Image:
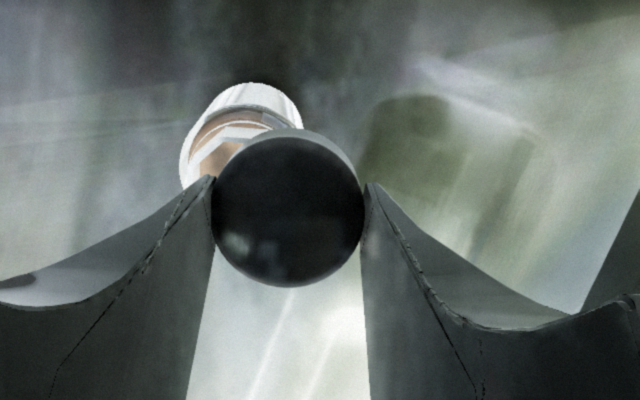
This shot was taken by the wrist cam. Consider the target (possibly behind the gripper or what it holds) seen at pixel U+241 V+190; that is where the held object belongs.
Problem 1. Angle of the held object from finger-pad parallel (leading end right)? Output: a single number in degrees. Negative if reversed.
0

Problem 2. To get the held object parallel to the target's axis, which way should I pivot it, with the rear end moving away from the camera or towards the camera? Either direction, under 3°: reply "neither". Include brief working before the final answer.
If it were straight, the held object would be seen about 17° from end-on
It's seen about 13° from end-on
Its rear end leans 17 - 13 = 4° towards the camera, so its leading end points away from the camera
So: away

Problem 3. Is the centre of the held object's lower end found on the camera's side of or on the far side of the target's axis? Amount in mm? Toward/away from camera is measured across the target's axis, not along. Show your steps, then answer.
Leading end at (289, 198), target at (241, 190)
Gap along the axis ≈ 8.5 mm
Pushed straight on, it lands at (288, 189)
Its miss has a component of 3.0 px towards the camera
Scale that way ≈ 3.52 px/mm
Offset = 3.0 / 3.52 = 0.9 mm
So: 0.9 mm to the camera's side

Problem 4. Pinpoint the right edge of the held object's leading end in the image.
(360, 201)

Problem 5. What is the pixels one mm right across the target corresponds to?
3.7

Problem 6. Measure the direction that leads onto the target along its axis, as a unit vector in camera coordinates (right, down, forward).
[-0.07, -0.29, 0.95]

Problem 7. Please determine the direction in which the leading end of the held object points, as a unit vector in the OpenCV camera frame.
[-0.01, -0.22, 0.97]

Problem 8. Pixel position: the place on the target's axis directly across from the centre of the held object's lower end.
(239, 199)

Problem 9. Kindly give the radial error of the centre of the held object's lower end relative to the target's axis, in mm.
12.9
